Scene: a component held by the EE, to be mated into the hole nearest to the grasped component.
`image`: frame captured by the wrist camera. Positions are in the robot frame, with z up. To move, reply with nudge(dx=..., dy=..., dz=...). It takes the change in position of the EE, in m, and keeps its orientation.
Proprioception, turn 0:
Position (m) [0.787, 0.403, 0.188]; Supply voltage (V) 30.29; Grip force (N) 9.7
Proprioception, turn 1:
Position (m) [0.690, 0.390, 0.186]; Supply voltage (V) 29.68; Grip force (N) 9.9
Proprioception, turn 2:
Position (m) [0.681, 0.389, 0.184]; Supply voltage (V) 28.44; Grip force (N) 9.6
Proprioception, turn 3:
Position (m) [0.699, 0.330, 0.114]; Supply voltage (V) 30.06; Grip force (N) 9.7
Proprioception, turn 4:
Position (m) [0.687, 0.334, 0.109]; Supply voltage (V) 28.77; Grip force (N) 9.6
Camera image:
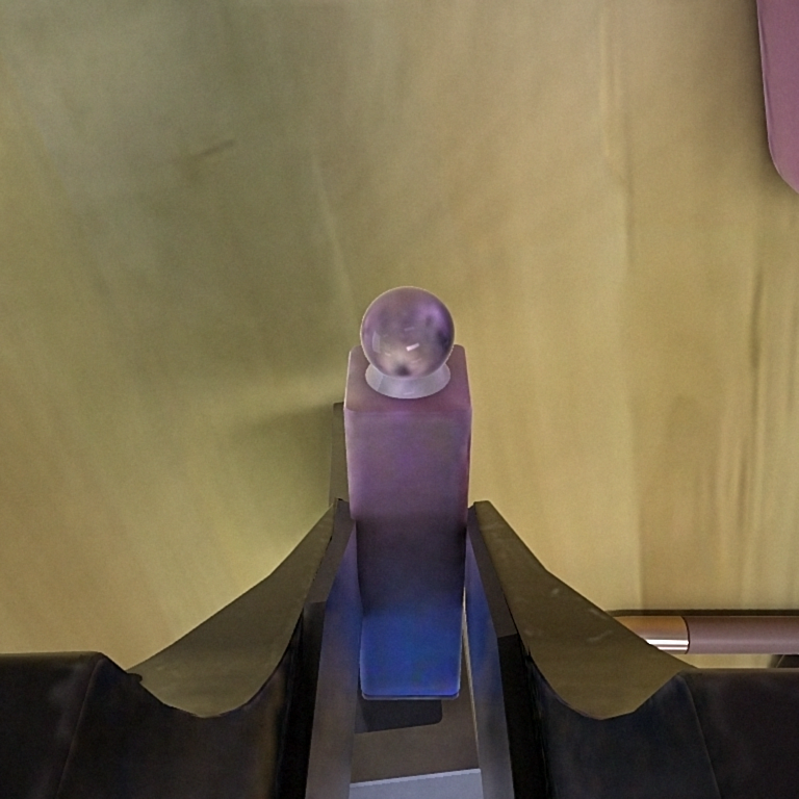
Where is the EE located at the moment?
[0.687, 0.334, 0.109]
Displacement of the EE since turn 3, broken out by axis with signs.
[-0.012, 0.004, -0.005]
